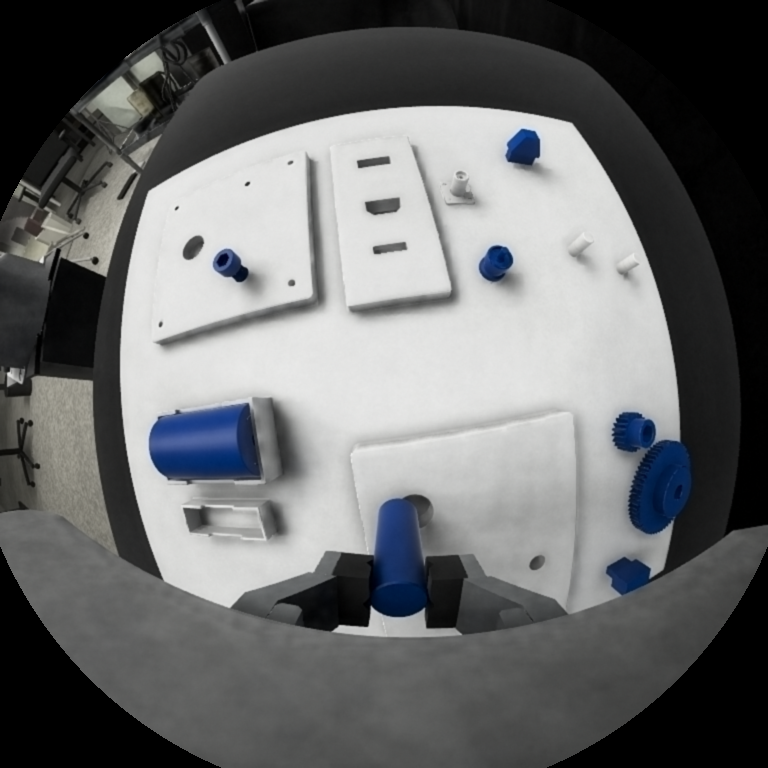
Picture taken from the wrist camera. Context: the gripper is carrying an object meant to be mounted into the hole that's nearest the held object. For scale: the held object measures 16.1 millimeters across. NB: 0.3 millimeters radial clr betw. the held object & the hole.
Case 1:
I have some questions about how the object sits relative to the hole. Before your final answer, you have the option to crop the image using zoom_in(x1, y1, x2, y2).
zoom_in(330, 450, 490, 610)
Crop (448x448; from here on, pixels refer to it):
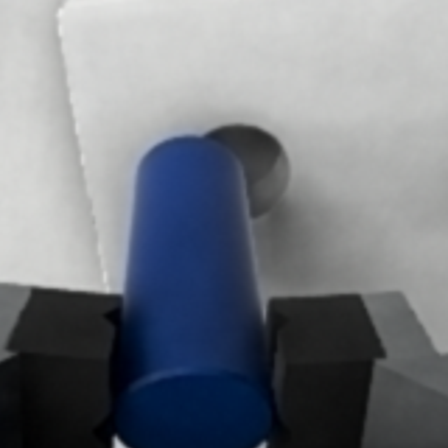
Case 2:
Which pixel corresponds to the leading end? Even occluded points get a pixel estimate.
(189, 180)
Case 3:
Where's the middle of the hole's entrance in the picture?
(236, 175)
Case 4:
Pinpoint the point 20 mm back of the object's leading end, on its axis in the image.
(191, 258)
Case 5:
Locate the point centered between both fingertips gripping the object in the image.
(192, 342)
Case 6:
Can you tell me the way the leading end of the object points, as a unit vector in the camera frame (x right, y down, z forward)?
[0.03, -0.09, 1.00]
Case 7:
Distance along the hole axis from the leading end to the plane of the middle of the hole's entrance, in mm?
5.8 mm
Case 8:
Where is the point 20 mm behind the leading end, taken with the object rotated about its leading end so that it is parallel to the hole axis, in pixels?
(188, 239)
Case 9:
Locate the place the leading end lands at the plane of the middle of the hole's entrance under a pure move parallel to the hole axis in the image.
(189, 166)
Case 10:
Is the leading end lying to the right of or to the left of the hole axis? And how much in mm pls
7.2 mm left
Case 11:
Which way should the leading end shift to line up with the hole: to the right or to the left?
right
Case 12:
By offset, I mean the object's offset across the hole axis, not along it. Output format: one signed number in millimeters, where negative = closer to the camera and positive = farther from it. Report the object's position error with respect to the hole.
-2.0
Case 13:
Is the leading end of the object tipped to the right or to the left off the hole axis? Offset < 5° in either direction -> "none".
none
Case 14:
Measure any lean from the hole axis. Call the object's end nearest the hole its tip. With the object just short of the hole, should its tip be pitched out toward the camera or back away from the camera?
Back away from the camera
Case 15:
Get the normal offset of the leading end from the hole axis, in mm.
7.5
